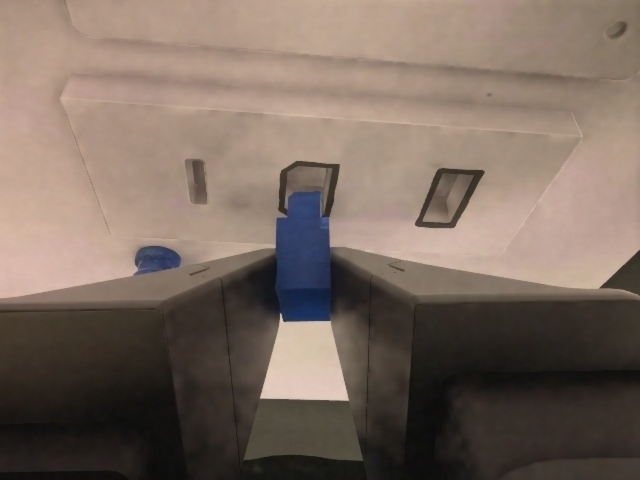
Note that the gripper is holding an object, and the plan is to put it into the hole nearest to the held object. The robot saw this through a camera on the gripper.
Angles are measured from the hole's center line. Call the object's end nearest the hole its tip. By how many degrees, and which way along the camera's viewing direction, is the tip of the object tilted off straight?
7° toward the camera
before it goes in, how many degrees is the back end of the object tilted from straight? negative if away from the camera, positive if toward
-7°
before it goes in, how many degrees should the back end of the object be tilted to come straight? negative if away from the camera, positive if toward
+7°
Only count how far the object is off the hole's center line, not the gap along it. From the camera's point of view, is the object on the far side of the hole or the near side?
The far side
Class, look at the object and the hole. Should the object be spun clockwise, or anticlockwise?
clockwise
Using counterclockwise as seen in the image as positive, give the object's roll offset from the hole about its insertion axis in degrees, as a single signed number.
8
